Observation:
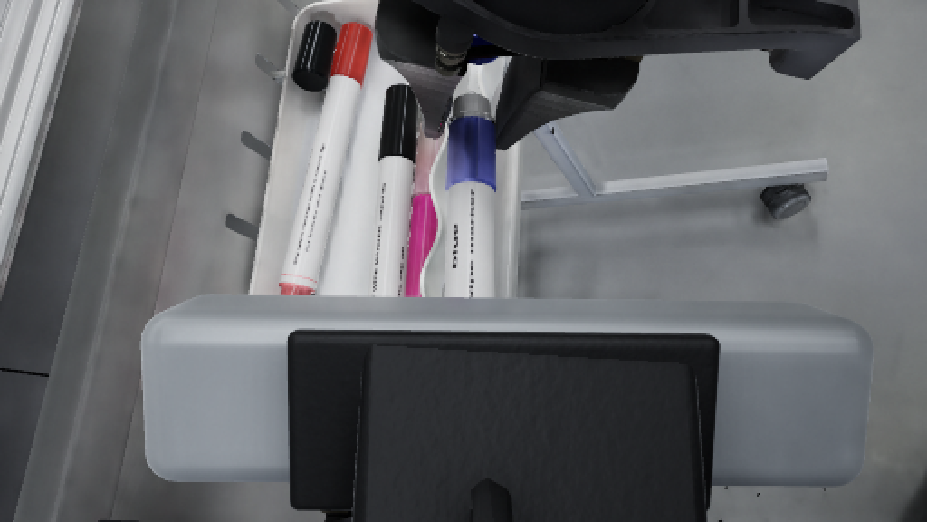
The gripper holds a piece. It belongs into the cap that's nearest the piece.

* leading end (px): (471, 91)
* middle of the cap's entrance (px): (477, 50)
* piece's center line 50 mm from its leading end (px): (469, 221)
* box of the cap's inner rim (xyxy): [458, 36, 496, 64]
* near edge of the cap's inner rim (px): (479, 36)
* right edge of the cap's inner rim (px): (496, 53)
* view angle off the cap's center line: 48 deg
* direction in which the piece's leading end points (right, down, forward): [0.02, -0.95, 0.30]
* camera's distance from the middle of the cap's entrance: 26.1 cm
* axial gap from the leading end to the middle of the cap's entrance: 22.0 mm
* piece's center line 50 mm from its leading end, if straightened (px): (457, 213)
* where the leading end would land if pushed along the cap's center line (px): (477, 44)
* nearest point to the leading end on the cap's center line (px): (472, 97)
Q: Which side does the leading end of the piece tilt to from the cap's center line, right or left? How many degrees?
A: left, 5 deg
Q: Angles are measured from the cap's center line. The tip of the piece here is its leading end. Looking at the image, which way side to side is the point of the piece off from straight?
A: Left
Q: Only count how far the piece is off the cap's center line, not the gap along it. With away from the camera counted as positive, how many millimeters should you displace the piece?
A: 3.1 mm
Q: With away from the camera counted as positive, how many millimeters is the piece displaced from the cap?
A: -3.1 mm
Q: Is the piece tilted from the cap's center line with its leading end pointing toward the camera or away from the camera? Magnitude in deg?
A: toward, 7 deg
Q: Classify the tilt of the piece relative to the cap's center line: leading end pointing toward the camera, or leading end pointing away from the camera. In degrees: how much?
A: toward, 7 deg
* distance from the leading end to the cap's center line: 3.1 mm
